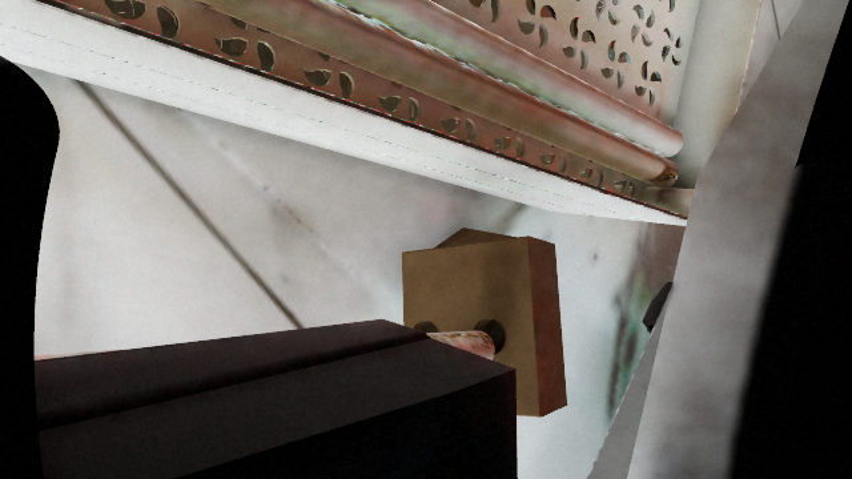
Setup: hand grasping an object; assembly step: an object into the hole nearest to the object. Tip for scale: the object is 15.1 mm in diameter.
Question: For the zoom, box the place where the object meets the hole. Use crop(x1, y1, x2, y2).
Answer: crop(420, 270, 560, 410)
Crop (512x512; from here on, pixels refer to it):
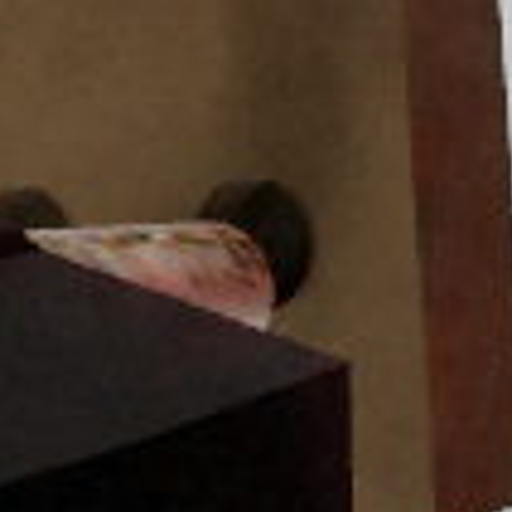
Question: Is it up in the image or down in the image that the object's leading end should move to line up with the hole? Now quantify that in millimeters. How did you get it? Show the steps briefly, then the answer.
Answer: Leading end at (214, 289), hole at (251, 243)
Gap along the axis ≈ 13.9 mm
Pushed straight in, it lands at (268, 282)
Its miss has a component of 40.6 px down in the image
Scale that way ≈ 8.52 px/mm
Offset = 40.6 / 8.52 = 4.8 mm
=> 4.8 mm up
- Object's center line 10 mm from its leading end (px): (173, 294)
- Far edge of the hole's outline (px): (192, 250)
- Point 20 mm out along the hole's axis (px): (170, 250)
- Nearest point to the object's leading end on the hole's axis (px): (196, 248)
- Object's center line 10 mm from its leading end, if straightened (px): (171, 295)
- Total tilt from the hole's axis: 1°
